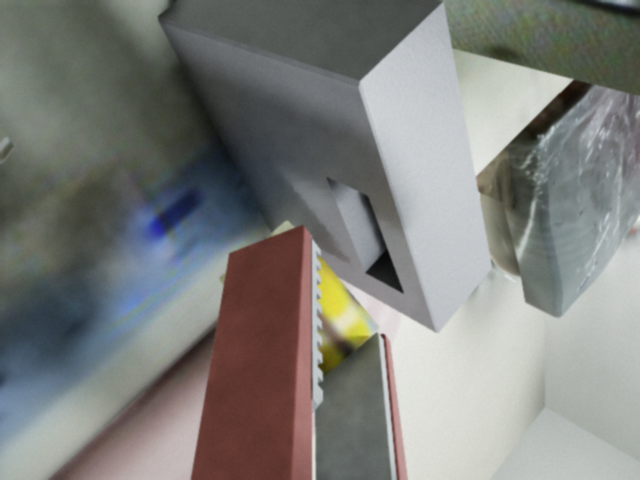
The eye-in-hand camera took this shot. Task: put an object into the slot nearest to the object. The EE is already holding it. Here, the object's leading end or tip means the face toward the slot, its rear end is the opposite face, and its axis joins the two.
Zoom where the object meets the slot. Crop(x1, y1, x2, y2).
crop(240, 100, 480, 340)
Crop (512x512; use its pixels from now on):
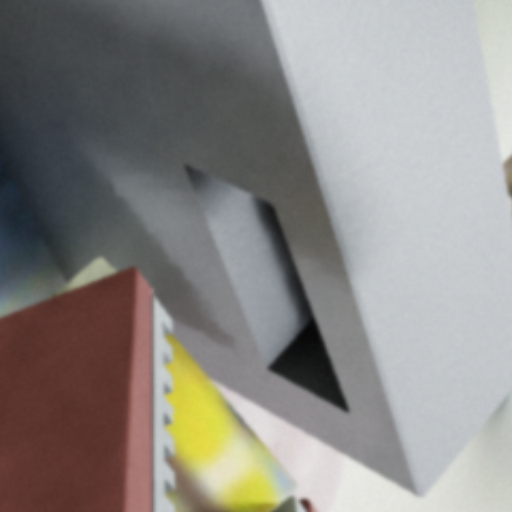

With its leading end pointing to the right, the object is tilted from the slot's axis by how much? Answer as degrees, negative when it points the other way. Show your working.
Leading end at (202, 373)
10 mm back along its center line: (137, 430)
If it were straight, that would be at (145, 435)
The difference has a component of 9.1 px to the left
At about 8.78 px/mm, that's 9.1 / 8.78 = 1.0 mm
Its rear end leans asin(1.0 / 10) = 6° that way, so its leading end points to the right
Answer: +6

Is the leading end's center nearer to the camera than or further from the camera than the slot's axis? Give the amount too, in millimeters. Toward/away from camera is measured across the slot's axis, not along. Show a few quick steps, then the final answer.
Leading end at (202, 373), slot at (271, 295)
Gap along the axis ≈ 12.8 mm
Pushed straight in, it lands at (272, 298)
Its miss has a component of 1.1 px further from the camera
Scale that way ≈ 3.2 px/mm
Offset = 1.1 / 3.2 = 0.3 mm
Answer: further, 0.3 mm

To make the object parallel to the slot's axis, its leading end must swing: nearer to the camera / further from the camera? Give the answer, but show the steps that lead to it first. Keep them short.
If it were straight, the object would be seen about 72° from end-on
It's seen about 88° from end-on
Its rear end leans 88 - 72 = 16° further from the camera, so its leading end points nearer to the camera
Answer: further

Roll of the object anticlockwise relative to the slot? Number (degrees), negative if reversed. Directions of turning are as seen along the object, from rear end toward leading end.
+24

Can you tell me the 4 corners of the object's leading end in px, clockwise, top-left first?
(100, 254), (127, 280), (301, 488), (267, 454)

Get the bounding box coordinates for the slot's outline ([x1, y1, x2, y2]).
[183, 163, 350, 414]

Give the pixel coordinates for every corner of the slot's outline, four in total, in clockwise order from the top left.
(183, 163), (277, 205), (350, 414), (266, 368)

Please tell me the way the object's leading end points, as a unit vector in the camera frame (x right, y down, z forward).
[0.75, -0.66, 0.06]
